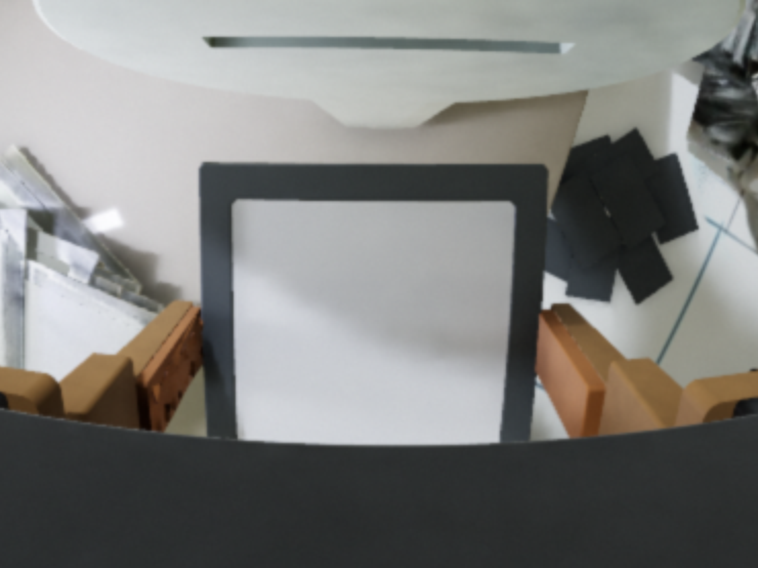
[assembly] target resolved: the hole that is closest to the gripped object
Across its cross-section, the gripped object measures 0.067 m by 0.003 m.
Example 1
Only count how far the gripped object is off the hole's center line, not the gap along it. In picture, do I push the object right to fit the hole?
Yes
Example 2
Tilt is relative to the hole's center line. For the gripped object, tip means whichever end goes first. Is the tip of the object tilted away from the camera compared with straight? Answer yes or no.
no
